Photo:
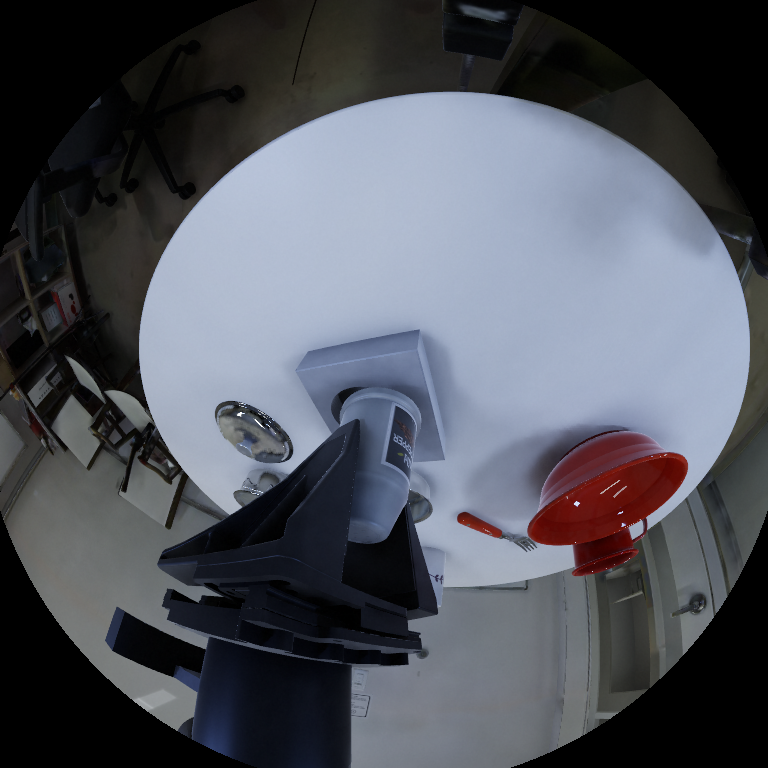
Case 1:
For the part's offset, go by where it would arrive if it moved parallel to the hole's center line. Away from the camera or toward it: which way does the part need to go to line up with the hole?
away
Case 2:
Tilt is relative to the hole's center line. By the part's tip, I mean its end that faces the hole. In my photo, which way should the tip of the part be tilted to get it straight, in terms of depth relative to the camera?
Toward the camera
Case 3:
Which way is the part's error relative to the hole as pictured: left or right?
Right
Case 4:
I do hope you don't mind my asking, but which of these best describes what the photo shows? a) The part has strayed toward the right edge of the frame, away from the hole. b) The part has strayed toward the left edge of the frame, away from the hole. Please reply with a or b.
a
